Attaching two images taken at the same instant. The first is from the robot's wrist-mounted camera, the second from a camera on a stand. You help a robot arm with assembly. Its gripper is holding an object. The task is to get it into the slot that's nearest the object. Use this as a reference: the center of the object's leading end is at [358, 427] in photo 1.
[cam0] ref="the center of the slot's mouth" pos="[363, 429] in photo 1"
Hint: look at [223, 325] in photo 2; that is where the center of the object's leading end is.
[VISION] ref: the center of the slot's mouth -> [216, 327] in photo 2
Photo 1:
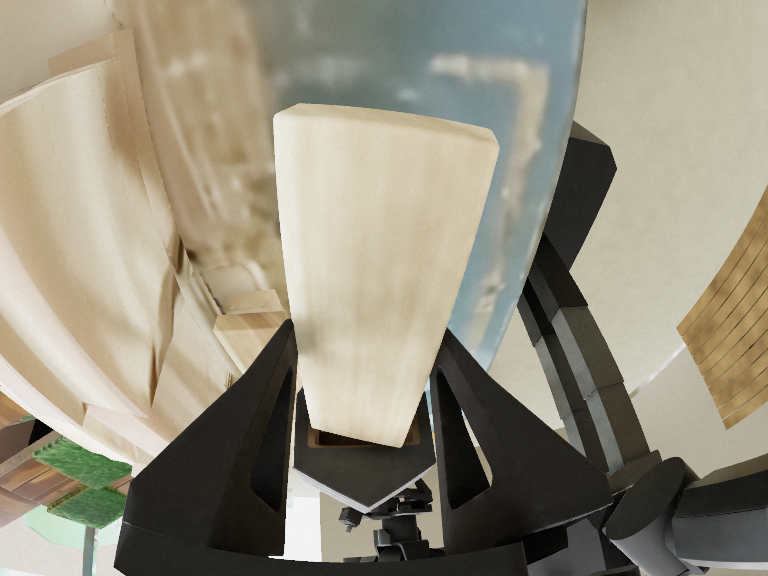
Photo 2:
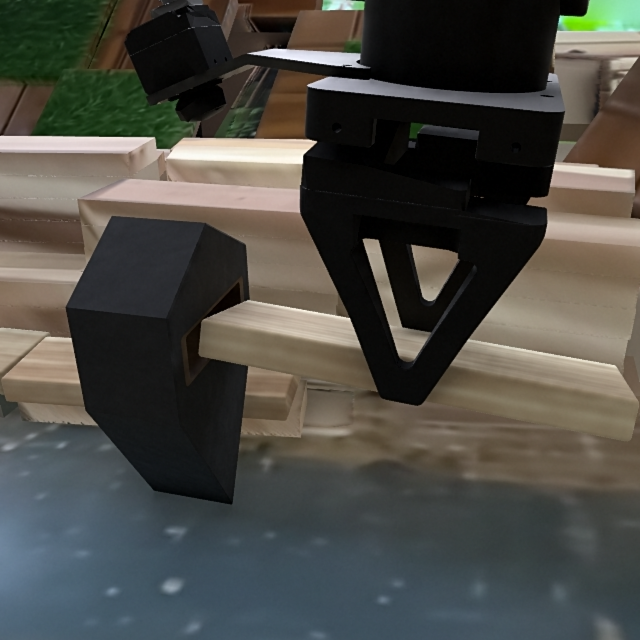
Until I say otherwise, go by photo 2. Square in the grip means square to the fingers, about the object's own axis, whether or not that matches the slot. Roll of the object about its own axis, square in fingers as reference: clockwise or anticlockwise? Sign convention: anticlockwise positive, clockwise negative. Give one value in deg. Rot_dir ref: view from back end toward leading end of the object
-14
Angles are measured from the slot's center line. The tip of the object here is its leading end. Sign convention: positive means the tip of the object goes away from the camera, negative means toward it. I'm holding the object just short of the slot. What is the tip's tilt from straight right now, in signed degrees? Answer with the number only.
-2
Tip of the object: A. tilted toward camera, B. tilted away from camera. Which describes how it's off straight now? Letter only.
A
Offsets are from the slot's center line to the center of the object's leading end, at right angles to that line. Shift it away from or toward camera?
Toward
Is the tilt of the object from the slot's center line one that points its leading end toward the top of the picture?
yes
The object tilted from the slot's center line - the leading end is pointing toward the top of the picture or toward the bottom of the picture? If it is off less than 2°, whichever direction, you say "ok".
up
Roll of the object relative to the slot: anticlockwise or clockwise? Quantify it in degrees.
16° clockwise
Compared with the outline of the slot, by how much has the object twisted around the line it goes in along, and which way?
Clockwise, 16°.
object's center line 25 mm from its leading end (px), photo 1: [360, 406]
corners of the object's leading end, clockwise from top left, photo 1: [318, 406], [405, 425], [401, 448], [310, 428]
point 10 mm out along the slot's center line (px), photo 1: [364, 423]
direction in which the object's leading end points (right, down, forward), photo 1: [-0.09, 0.74, 0.66]
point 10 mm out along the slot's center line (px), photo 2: [240, 330]
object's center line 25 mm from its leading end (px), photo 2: [284, 337]
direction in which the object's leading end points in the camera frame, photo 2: [-0.96, -0.17, 0.22]
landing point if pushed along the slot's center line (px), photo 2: [219, 325]
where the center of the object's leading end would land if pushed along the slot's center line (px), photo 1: [358, 428]
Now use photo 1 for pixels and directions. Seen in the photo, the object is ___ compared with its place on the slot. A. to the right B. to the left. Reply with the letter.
B
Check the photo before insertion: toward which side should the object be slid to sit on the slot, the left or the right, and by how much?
The right, 2.7 mm
